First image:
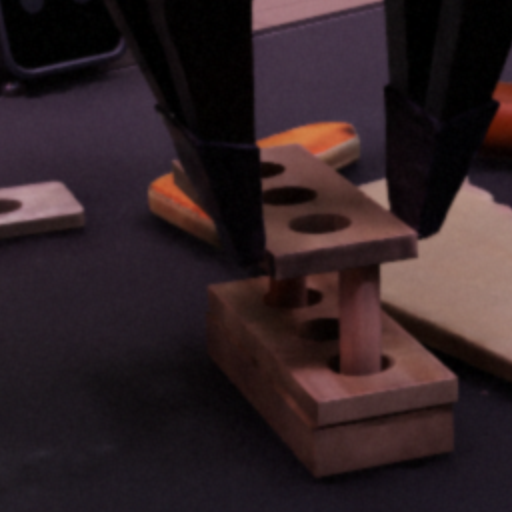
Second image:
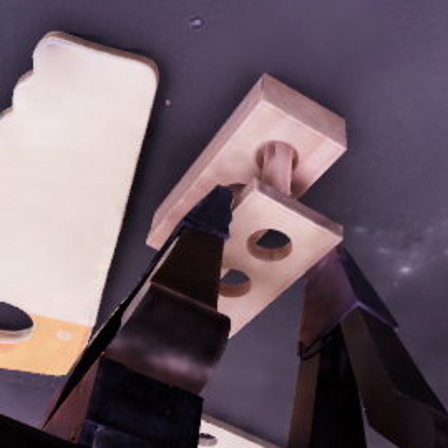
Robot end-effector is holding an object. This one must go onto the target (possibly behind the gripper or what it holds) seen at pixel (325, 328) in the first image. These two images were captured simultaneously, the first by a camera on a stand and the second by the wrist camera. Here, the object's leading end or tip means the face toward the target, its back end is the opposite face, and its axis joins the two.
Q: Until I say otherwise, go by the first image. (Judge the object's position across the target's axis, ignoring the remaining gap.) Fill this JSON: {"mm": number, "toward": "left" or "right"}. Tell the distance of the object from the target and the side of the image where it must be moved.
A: {"mm": 6.6, "toward": "right"}

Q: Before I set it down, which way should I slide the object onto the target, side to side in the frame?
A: Right

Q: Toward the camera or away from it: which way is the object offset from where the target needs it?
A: Away

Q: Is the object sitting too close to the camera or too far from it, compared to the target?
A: Too far
